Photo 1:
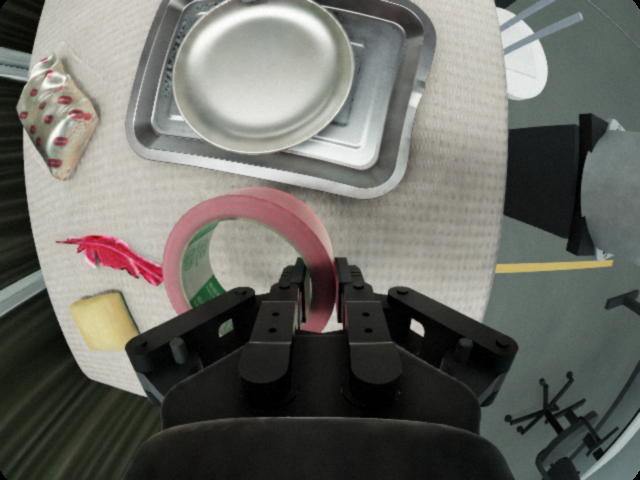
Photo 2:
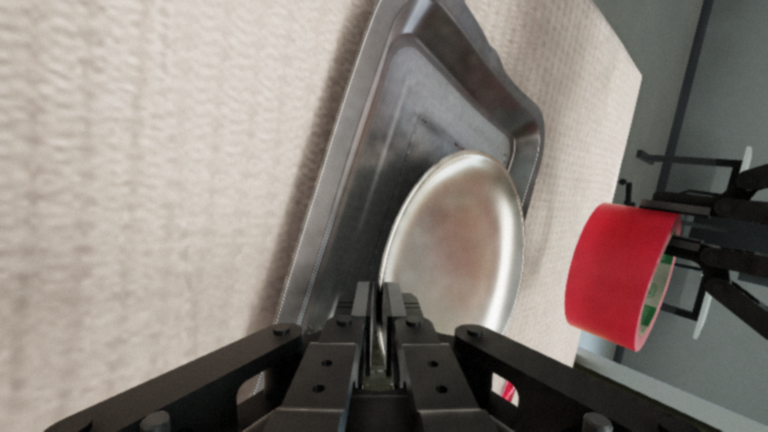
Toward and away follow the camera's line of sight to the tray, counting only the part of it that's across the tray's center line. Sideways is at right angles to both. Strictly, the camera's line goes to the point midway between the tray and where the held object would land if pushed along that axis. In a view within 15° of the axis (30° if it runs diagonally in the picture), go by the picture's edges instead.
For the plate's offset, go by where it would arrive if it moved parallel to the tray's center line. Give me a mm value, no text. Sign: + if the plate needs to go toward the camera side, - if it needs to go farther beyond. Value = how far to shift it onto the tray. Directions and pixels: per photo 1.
-5.0

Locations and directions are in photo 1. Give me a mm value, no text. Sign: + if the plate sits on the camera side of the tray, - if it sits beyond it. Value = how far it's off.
5.0

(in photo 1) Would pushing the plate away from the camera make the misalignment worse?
No

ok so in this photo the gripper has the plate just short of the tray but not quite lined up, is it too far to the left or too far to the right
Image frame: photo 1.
too far to the left

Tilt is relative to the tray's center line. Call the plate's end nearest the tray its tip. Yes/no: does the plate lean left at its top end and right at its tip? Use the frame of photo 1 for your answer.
no

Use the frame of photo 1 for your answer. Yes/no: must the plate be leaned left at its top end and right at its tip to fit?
yes
